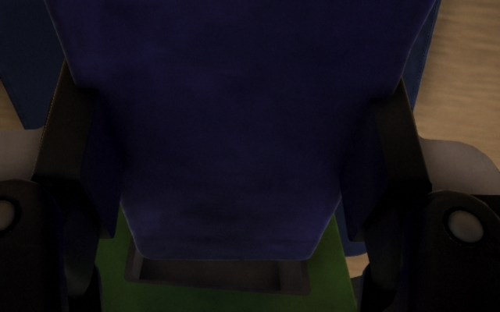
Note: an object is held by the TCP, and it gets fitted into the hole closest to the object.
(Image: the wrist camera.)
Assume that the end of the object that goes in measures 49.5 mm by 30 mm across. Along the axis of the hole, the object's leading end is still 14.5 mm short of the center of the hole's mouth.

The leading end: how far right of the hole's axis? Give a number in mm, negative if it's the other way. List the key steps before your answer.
Leading end at (226, 216), hole at (220, 241)
Gap along the axis ≈ 14.5 mm
Pushed straight in, it lands at (220, 246)
Its miss has a component of 1.1 px right
Scale that way ≈ 3.04 px/mm
Offset = 1.1 / 3.04 = 0.4 mm
Final answer: +0.4
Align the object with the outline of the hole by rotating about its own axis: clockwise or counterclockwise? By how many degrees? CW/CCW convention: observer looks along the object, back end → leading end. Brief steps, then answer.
Across its leading end, its midline runs from (151, 215) to (300, 217)
Matched to the hole, that would run from (151, 214) to (300, 218)
So it's rolled about 1° counterclockwise
Final answer: Clockwise, 1°
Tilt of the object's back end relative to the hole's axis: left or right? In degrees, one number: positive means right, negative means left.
-4
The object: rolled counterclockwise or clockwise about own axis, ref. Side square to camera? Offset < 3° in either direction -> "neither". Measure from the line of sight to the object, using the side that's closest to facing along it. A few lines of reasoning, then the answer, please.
Across its leading end, its midline runs from (151, 215) to (300, 217)
Square to the camera, that would run from (152, 213) to (300, 219)
So it's rolled about 2° counterclockwise
Final answer: neither
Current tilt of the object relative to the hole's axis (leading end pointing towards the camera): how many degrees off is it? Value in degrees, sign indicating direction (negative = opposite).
-15
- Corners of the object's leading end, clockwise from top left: (156, 174), (296, 177), (304, 262), (145, 261)
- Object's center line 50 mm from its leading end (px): (232, 106)
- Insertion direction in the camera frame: [-0.17, 0.76, 0.63]
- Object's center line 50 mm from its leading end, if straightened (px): (256, 72)
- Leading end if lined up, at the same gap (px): (226, 211)
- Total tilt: 16°
